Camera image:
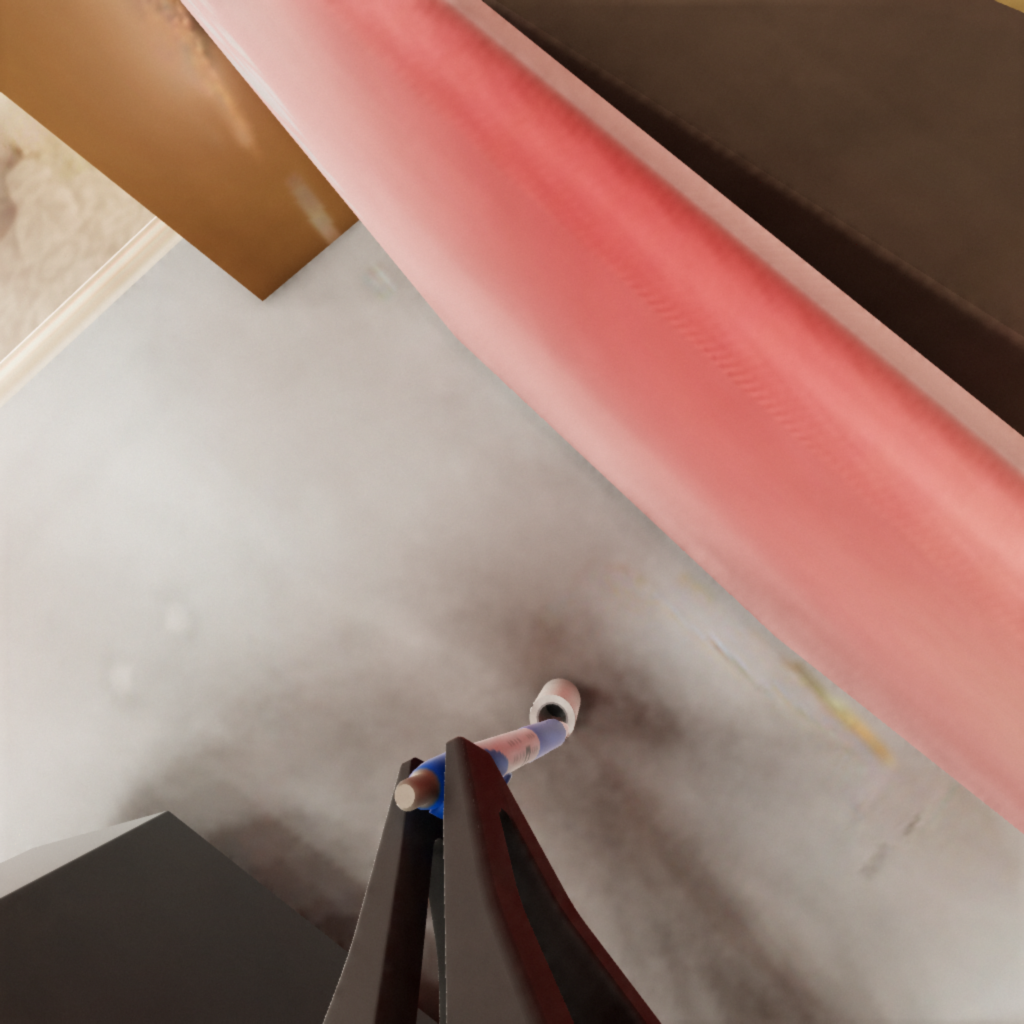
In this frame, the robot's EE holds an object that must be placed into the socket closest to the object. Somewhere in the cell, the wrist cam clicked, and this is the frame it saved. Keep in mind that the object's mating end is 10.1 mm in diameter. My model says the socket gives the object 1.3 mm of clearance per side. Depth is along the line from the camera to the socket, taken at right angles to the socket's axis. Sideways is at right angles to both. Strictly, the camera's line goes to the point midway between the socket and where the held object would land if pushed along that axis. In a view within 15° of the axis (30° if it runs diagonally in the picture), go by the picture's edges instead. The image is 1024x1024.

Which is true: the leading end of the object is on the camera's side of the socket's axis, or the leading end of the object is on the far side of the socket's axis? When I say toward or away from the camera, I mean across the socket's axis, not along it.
Camera's side
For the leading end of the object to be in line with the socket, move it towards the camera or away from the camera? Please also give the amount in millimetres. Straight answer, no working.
Away, 5.4 mm
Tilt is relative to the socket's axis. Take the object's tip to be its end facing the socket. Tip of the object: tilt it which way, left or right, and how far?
10° to the left
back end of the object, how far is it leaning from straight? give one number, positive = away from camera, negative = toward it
-7°
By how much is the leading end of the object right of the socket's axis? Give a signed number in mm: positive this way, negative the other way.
6.2
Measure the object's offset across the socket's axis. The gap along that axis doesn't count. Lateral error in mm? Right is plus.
6.2 mm
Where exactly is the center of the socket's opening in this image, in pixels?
[552, 718]
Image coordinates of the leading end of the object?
[564, 728]
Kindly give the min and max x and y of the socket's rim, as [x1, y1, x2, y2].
[538, 704, 565, 732]
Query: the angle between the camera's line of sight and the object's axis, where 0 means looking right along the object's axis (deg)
13°
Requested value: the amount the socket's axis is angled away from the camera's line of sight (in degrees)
16°
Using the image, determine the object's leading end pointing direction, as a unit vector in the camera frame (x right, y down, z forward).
[0.29, 0.29, 0.91]
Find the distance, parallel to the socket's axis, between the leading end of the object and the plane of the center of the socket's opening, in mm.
25.6 mm
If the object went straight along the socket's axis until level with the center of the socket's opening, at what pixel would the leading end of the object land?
[568, 712]
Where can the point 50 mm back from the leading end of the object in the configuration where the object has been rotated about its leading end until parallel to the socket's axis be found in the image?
[550, 772]
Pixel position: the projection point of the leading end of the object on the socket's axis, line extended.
[545, 734]
